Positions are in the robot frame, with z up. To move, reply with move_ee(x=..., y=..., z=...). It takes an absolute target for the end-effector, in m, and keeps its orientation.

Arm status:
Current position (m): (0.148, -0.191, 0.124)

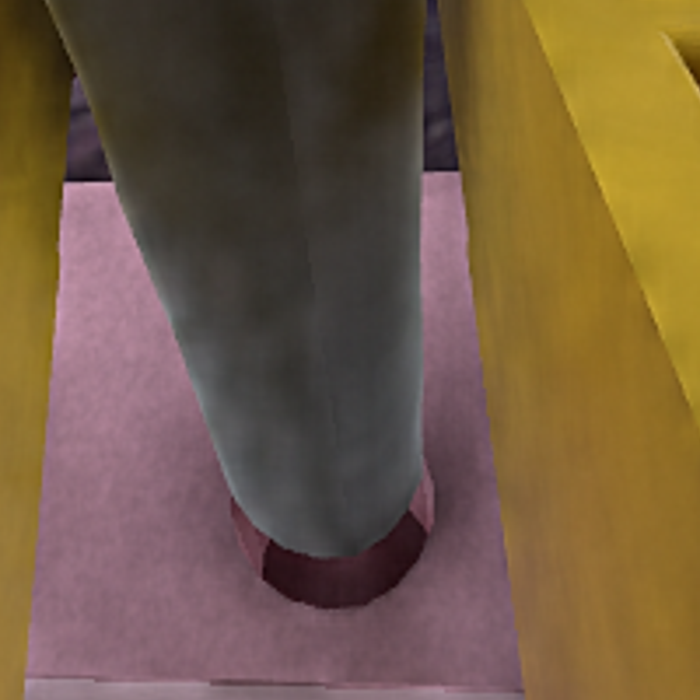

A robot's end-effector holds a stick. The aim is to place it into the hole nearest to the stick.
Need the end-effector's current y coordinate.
-0.191
